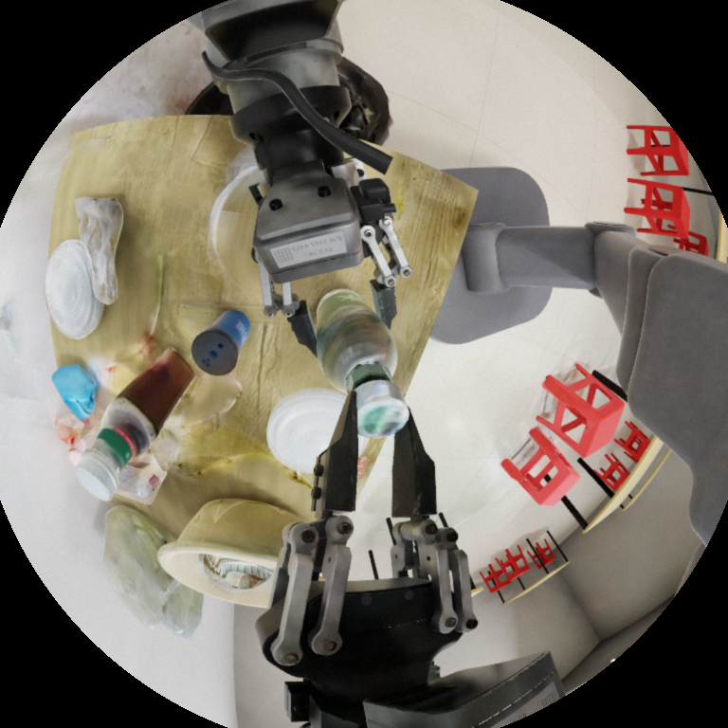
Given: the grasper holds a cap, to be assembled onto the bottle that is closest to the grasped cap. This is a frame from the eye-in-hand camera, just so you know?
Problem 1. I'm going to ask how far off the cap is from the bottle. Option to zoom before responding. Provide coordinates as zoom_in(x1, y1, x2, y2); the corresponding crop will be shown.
zoom_in(320, 360, 420, 460)
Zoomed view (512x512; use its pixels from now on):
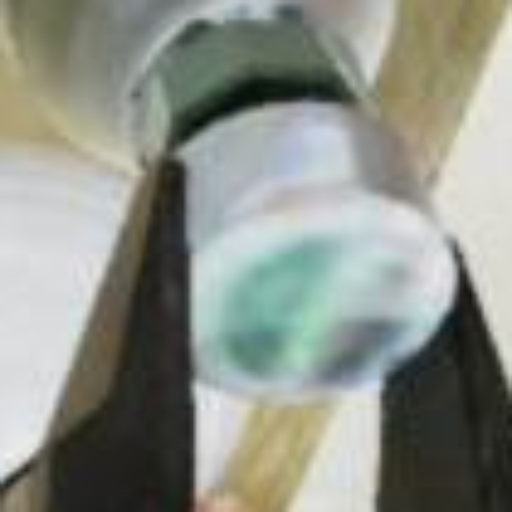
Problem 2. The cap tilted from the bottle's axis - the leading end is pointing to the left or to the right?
right
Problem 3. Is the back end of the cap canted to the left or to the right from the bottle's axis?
left
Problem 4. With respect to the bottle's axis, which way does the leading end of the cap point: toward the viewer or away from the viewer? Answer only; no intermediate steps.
toward
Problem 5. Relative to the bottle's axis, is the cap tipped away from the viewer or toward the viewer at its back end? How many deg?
9° away
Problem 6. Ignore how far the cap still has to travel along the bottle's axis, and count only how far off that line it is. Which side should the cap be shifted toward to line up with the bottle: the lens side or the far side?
the lens side
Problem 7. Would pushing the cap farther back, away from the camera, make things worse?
Yes
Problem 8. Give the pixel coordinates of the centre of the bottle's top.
(271, 166)
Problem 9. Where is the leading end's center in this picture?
(286, 210)
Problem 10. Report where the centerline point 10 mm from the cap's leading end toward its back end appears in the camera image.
(301, 280)
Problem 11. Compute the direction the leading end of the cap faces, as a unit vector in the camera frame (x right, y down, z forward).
[-0.11, -0.59, 0.80]
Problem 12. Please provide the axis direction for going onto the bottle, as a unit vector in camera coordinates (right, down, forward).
[-0.18, -0.43, 0.88]
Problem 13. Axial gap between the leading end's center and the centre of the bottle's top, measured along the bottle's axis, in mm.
3.9 mm
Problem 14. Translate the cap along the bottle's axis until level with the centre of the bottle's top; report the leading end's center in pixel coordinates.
(278, 190)
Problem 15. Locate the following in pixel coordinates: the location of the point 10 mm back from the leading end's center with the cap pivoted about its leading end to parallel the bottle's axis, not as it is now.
(308, 265)
